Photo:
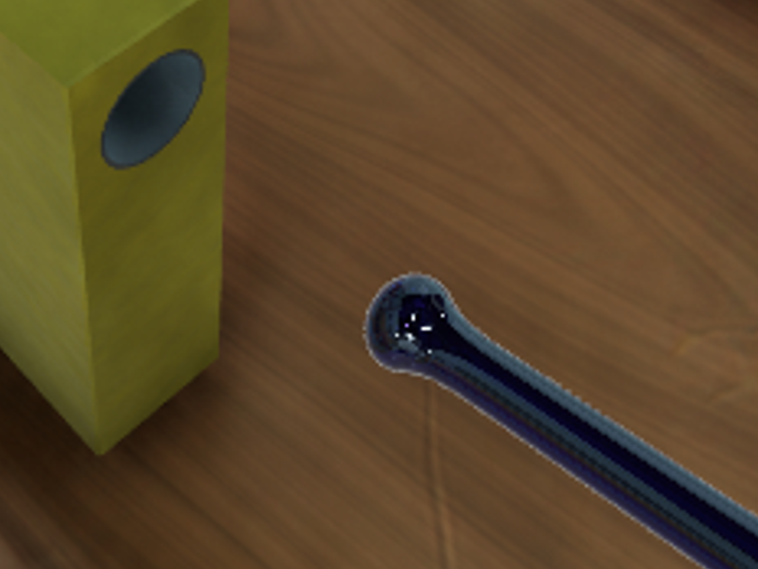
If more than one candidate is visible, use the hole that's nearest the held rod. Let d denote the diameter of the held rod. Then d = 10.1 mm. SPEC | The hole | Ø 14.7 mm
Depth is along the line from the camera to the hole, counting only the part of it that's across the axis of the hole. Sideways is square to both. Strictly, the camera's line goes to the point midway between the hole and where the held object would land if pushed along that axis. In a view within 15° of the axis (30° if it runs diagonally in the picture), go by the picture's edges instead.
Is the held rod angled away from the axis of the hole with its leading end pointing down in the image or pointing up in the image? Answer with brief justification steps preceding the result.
Leading end at (376, 300)
30 mm back along its center line: (679, 507)
If it were straight, that would be at (661, 533)
The difference has a component of 31.9 px up in the image
At about 11.61 px/mm, that's 31.9 / 11.61 = 2.7 mm
Its tail end leans asin(2.7 / 30) = 5° that way, so its leading end points down in the image
So: Down
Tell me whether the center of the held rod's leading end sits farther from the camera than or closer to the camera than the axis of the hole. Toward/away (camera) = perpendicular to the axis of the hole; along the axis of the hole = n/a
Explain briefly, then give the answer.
Leading end at (376, 300), hole at (153, 110)
Gap along the axis ≈ 28.3 mm
Pushed straight in, it lands at (177, 137)
Its miss has a component of 35.5 px farther from the camera
Scale that way ≈ 4.17 px/mm
Offset = 35.5 / 4.17 = 8.5 mm
So: Farther
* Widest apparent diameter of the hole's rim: 131 px
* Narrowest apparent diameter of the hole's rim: 64 px
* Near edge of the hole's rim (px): (128, 88)
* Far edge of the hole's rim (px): (177, 129)
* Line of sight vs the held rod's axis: 73°
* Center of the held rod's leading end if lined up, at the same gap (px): (359, 277)
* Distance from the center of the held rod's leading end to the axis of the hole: 8.5 mm
